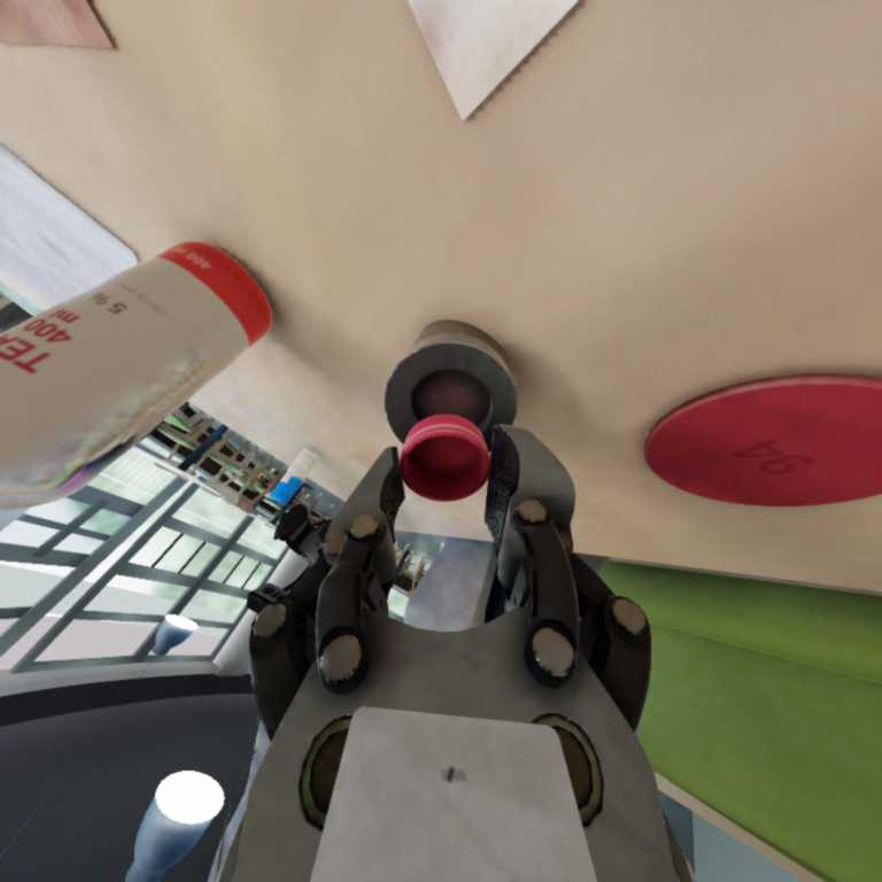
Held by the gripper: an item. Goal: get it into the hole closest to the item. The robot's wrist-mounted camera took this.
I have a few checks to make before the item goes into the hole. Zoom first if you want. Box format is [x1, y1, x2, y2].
[340, 300, 560, 520]
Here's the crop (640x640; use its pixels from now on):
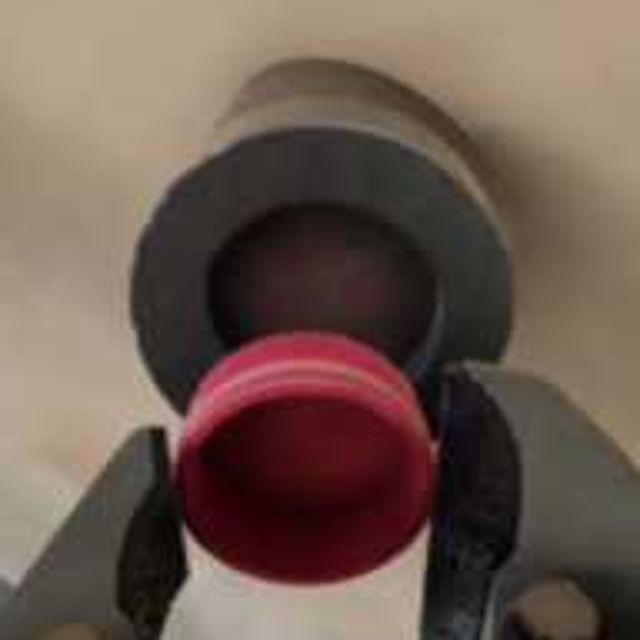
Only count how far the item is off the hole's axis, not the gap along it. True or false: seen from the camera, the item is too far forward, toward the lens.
False
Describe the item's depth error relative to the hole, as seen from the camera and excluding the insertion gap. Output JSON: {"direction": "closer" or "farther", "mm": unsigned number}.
{"direction": "farther", "mm": 16}
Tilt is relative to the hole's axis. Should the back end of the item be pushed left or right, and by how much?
Left, 4°
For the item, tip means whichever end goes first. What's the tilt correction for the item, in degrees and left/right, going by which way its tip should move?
4° right
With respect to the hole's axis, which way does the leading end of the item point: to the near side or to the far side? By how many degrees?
Near side, 2°
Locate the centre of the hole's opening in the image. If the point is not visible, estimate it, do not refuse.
(318, 321)
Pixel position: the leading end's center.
(304, 427)
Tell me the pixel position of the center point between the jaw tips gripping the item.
(303, 433)
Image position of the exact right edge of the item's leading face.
(416, 433)
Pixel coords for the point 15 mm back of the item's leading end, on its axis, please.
(305, 483)
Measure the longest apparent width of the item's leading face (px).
227 px
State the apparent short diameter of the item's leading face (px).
184 px
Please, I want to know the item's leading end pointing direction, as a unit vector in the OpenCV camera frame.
[0.00, -0.56, 0.83]
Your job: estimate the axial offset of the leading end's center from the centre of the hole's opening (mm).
8 mm
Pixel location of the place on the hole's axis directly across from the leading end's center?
(316, 343)
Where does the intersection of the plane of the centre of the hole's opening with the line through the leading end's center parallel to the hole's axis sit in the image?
(306, 402)
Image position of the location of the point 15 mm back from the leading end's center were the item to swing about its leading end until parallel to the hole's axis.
(299, 479)
